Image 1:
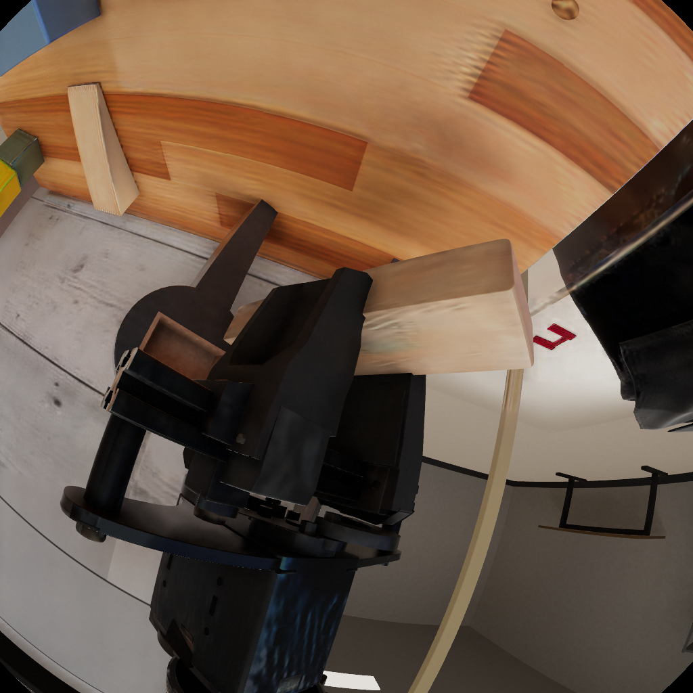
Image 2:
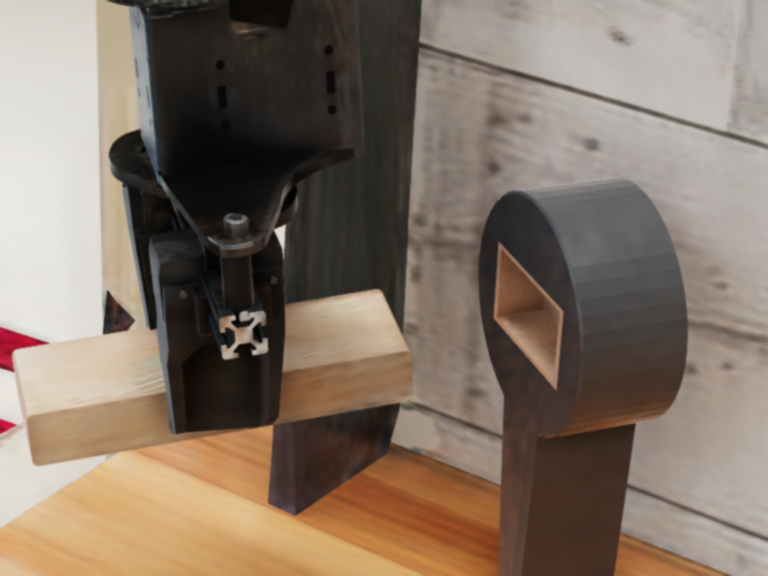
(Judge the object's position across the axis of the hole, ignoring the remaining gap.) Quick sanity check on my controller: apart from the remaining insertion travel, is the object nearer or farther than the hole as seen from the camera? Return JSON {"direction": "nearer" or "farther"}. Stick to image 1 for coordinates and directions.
{"direction": "farther"}

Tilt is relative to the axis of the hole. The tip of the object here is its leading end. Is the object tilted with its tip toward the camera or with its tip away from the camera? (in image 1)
It's tilted 9° with its tip toward the camera.

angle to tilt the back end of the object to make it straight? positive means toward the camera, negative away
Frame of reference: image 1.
+9°

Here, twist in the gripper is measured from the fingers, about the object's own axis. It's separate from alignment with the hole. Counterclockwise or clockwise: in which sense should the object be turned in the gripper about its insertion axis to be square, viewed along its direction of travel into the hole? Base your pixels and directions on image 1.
Counterclockwise

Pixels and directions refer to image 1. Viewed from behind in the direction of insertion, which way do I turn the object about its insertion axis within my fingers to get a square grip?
Anticlockwise

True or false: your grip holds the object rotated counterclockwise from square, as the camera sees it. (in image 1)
False

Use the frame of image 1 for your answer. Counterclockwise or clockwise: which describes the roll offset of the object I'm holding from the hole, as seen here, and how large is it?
Clockwise, 2°.

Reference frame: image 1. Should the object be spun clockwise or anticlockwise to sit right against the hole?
anticlockwise

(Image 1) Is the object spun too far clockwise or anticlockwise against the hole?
clockwise
